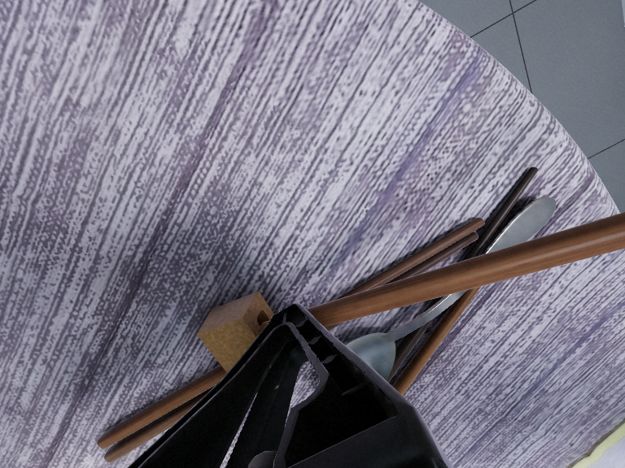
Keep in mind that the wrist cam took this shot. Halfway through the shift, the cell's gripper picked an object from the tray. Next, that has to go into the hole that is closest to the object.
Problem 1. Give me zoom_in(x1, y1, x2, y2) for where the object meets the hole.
zoom_in(200, 290, 300, 390)
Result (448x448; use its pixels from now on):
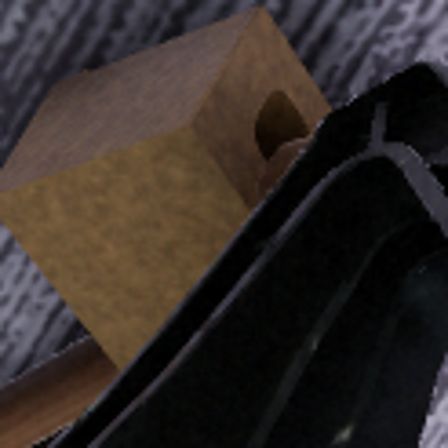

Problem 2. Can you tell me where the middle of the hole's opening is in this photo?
(283, 136)

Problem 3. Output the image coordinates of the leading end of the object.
(283, 189)

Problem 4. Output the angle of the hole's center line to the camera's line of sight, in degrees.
55 degrees

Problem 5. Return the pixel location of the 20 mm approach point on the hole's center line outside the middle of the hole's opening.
(444, 80)

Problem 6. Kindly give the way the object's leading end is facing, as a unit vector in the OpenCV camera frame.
[-0.82, 0.38, 0.42]

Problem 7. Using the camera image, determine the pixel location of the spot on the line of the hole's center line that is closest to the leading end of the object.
(310, 127)

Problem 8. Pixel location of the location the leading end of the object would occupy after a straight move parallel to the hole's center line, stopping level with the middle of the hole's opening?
(255, 198)

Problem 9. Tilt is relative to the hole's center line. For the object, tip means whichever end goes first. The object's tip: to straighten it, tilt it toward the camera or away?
Toward, by 7°.

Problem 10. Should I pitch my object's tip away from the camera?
No.

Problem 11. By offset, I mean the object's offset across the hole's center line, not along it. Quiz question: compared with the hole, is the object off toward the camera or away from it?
Toward it

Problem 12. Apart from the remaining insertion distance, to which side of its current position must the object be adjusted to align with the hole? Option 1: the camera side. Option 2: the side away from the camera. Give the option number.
2

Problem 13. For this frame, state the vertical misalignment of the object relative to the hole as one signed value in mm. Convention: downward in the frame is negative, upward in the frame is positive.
-5.0 mm
